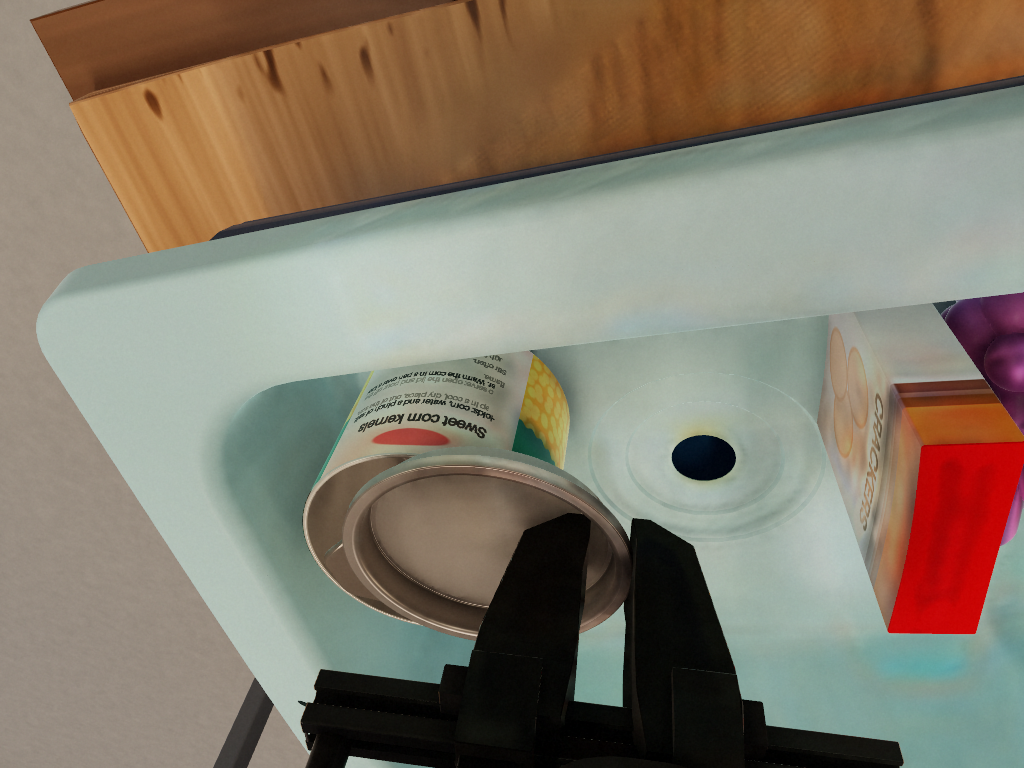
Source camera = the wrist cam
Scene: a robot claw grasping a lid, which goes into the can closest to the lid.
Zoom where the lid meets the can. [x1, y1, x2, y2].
[100, 140, 710, 750]
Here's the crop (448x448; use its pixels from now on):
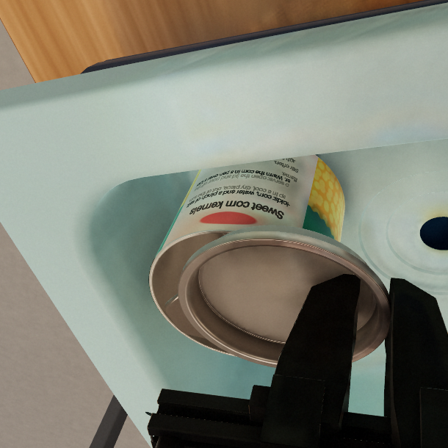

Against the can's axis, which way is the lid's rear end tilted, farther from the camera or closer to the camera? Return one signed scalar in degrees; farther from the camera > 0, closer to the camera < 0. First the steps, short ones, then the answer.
If it were straight, the lid would be seen about 48° from end-on
It's seen about 53° from end-on
Its rear end leans 53 - 48 = 5° farther from the camera, so its leading end points closer to the camera
=> +5

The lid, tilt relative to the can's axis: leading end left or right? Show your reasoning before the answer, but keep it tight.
Leading end at (287, 288)
10 mm back along its center line: (282, 315)
If it were straight, that would be at (281, 313)
The difference has a component of 1.2 px right
At about 3.49 px/mm, that's 1.2 / 3.49 = 0.3 mm
Its rear end leans asin(0.3 / 10) = 2° that way, so its leading end points left
=> left

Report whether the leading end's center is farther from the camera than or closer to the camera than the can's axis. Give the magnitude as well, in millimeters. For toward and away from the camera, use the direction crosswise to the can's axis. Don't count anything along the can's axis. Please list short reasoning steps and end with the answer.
Leading end at (287, 288), can at (238, 300)
Gap along the axis ≈ 4.8 mm
Pushed straight in, it lands at (290, 276)
Its miss has a component of 36.7 px closer to the camera
Scale that way ≈ 2.15 px/mm
Offset = 36.7 / 2.15 = 17.1 mm
=> closer, 17.1 mm

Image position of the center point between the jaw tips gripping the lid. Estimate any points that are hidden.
(374, 303)

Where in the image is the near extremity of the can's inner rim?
(253, 237)

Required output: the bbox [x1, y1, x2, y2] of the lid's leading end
[198, 224, 379, 340]

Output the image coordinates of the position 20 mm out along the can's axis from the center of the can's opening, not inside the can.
(222, 351)

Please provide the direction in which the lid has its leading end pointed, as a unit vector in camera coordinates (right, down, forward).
[0.13, -0.65, 0.75]
